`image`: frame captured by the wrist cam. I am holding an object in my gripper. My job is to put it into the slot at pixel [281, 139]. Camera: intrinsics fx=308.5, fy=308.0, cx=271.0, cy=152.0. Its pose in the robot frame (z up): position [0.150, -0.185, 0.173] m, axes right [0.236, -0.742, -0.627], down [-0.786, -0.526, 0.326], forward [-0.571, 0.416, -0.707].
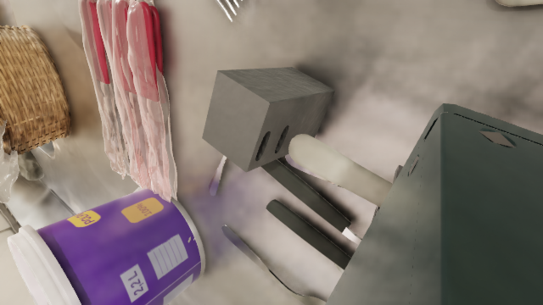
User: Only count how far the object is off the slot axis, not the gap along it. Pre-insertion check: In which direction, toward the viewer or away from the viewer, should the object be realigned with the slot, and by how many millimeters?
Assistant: Away from the viewer, 7.5 mm
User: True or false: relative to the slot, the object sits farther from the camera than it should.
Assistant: False
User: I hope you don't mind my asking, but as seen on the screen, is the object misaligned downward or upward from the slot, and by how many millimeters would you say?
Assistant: Upward, 1.4 mm
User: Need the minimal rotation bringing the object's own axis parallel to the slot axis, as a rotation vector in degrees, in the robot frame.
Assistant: [-4, 0, -3]
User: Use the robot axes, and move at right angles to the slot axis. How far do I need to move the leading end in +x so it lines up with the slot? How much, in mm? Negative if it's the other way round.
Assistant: -5.4
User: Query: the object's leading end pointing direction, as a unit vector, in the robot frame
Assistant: [-0.05, 1.00, 0.06]
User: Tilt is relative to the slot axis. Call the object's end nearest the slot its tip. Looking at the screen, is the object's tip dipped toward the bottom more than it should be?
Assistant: Yes
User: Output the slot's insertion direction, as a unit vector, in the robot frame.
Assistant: [0.00, 1.00, 0.00]
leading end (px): x=290, y=142
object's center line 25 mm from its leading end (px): x=327, y=163
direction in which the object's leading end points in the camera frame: [-0.79, -0.47, 0.40]
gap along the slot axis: 8.9 mm
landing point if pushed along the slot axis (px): x=278, y=135
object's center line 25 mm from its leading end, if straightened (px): x=325, y=165
